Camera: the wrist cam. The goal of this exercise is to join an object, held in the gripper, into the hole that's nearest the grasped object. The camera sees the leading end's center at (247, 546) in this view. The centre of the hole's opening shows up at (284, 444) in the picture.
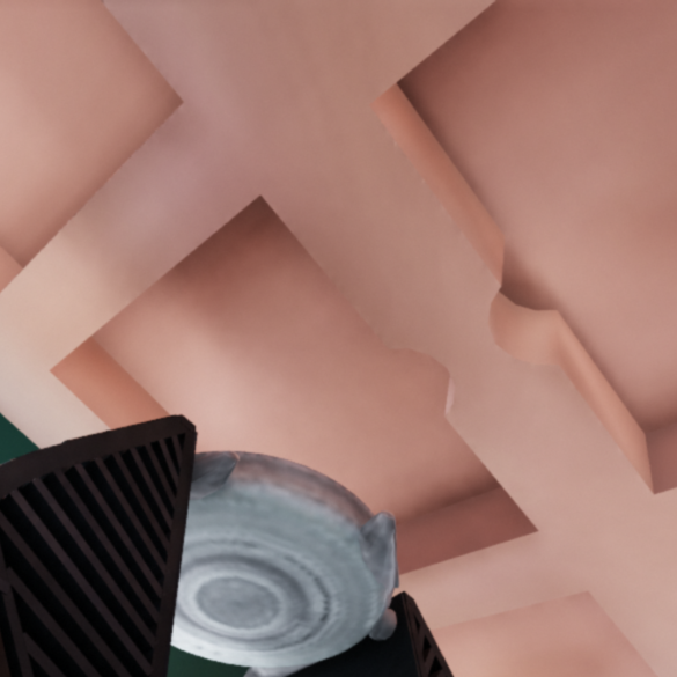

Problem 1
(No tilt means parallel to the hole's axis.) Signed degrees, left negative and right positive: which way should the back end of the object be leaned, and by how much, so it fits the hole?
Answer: -7.4°

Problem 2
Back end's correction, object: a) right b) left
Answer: b

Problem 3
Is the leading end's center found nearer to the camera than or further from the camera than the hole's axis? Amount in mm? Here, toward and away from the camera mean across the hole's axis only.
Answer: nearer, 13.2 mm

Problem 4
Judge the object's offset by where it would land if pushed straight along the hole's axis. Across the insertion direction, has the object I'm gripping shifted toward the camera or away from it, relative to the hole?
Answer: It has shifted toward the camera.
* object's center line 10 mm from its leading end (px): (237, 601)
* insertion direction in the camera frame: [0.29, -0.65, 0.71]
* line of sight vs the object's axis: 50.9°
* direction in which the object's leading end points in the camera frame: [0.16, -0.68, 0.72]
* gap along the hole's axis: 37.4 mm
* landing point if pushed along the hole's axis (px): (301, 394)
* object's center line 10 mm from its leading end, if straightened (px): (228, 598)
